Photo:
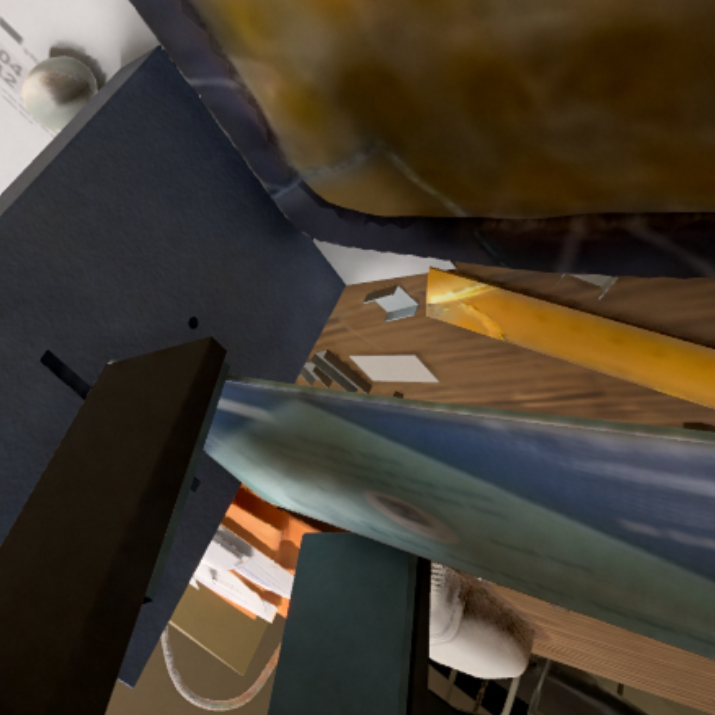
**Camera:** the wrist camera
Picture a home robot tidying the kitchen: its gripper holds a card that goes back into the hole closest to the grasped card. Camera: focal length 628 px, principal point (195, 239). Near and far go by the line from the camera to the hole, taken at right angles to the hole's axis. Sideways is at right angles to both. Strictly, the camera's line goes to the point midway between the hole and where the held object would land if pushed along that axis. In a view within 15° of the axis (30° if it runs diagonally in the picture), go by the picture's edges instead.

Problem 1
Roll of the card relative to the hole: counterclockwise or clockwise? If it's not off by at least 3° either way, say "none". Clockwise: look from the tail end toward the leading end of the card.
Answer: none
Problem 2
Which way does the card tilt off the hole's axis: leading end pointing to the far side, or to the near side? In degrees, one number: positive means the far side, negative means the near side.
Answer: 1
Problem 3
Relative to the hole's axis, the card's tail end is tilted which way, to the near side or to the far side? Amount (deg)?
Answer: Near side, 1°
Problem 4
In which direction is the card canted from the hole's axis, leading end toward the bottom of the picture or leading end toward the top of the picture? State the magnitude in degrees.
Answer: 0°
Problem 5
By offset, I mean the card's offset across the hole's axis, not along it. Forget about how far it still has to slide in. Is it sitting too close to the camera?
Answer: No
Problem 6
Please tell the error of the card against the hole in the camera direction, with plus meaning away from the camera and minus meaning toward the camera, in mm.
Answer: +2.3 mm
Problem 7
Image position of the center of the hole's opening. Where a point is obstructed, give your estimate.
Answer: (125, 426)
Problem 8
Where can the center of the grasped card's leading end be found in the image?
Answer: (188, 435)
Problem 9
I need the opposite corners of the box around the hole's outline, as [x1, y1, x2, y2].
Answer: [40, 355, 200, 488]
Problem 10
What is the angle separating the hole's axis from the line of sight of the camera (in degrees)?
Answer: 32°
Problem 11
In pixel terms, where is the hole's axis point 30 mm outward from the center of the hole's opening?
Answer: (189, 445)
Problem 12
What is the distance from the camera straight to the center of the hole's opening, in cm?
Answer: 18.4 cm
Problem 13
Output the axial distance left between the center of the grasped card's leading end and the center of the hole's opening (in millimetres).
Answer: 25.9 mm
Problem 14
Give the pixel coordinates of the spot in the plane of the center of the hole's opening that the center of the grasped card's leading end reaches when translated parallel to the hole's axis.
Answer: (134, 420)
